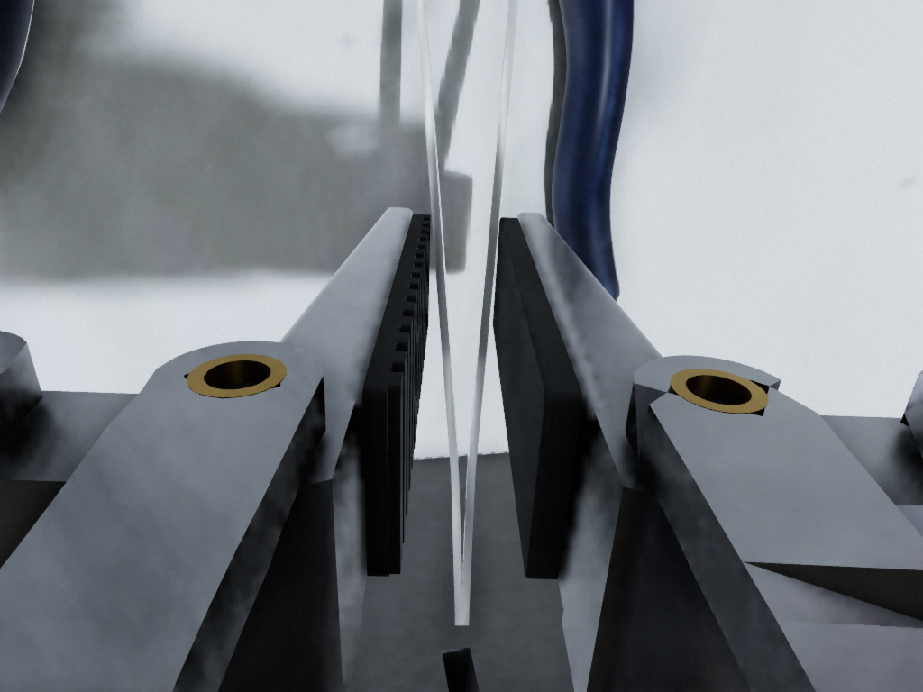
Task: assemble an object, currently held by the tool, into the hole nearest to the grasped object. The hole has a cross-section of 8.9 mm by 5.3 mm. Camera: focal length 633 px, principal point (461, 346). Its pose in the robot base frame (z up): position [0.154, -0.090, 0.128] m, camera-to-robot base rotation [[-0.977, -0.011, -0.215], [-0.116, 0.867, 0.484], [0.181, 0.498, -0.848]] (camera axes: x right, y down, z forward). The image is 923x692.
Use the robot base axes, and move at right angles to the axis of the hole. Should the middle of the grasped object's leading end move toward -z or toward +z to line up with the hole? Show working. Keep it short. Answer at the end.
Move to the right ≈ 0.6 mm, along [-0.96, -0.05, 0.27]
Move away from the viewer ≈ -9.0 mm, along [-0.27, -0.01, -0.96]
z: 0.6 × 0.27 + -9.0 × -0.96 = 8.8 mm
So: +z
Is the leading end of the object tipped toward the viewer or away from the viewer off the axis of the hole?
Toward
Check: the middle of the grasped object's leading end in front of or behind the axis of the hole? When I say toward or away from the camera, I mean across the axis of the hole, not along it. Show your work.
Leading end at (461, 615), hole at (460, 670)
Gap along the axis ≈ 3.2 mm
Pushed straight in, it lands at (460, 626)
Its miss has a component of 43.5 px away from the viewer
Scale that way ≈ 4.86 px/mm
Offset = 43.5 / 4.86 = 9.0 mm
So: Behind
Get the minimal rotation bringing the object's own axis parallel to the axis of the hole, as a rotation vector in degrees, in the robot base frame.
[-20, -1, 1]
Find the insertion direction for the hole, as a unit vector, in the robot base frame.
[-0.05, 1.00, 0.00]
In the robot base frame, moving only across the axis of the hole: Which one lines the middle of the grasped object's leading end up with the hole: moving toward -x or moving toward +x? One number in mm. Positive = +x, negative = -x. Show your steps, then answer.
Move to the right ≈ 0.6 mm, along [-0.96, -0.05, 0.27]
Move away from the viewer ≈ -9.0 mm, along [-0.27, -0.01, -0.96]
x: 0.6 × -0.96 + -9.0 × -0.27 = 1.9 mm
So: 1.9
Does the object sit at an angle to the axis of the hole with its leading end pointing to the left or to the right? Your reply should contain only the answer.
Right
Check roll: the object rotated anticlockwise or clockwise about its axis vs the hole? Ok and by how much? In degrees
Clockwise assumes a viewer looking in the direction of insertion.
12° clockwise
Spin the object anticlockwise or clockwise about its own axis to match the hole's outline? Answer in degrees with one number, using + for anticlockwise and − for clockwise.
12
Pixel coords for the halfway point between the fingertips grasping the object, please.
(462, 275)
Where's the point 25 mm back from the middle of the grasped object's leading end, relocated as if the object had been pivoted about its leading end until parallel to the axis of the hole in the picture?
(471, 520)
